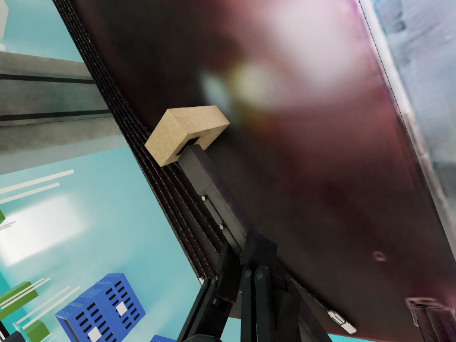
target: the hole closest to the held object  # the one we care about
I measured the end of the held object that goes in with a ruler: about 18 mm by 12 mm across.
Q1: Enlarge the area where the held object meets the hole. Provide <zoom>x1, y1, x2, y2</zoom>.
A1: <zoom>150, 130, 270, 250</zoom>
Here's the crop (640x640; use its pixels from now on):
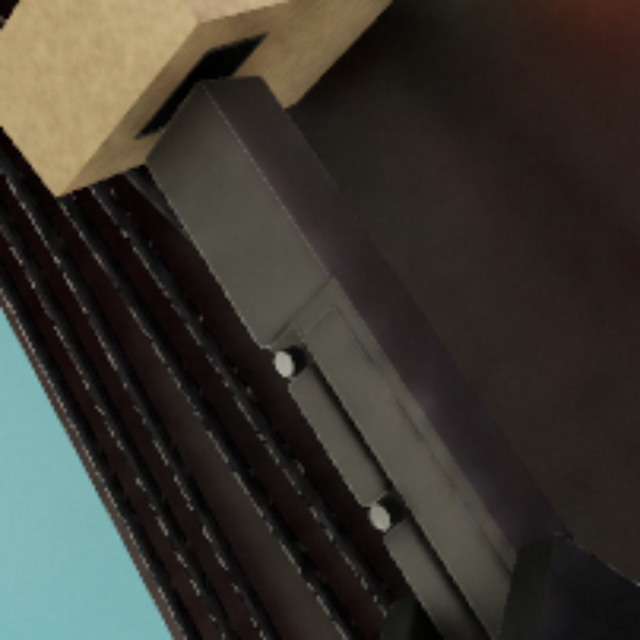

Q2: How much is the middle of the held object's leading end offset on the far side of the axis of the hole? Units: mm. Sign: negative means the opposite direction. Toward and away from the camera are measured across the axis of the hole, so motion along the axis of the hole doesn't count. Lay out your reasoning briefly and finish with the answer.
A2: Leading end at [200, 115], hole at [201, 86]
Gap along the axis ≈ 3.3 mm
Pushed straight in, it lands at [186, 97]
Its miss has a component of 0.5 px closer to the camera
Scale that way ≈ 1.99 px/mm
Offset = 0.5 / 1.99 = 0.3 mm
Final answer: -0.3

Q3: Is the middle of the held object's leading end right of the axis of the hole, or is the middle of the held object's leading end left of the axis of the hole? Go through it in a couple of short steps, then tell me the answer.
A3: Leading end at [200, 115], hole at [201, 86]
Gap along the axis ≈ 3.3 mm
Pushed straight in, it lands at [186, 97]
Its miss has a component of 18.3 px left
Scale that way ≈ 7.14 px/mm
Offset = 18.3 / 7.14 = 2.6 mm
Final answer: left

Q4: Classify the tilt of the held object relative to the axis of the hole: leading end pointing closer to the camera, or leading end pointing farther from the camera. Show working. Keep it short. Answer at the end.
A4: If it were straight, the held object would be seen about 75° from end-on
It's seen about 65° from end-on
Its back end leans 75 - 65 = 10° closer to the camera, so its leading end points farther from the camera
Final answer: farther

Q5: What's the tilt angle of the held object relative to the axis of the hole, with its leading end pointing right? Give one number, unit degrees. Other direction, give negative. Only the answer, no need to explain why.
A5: 4

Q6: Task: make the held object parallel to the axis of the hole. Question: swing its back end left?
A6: no
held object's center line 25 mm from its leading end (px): [293, 259]
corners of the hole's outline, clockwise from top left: [206, 53], [263, 37], [196, 115], [138, 136]
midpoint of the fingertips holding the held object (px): [523, 606]
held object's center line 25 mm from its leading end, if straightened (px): [309, 255]
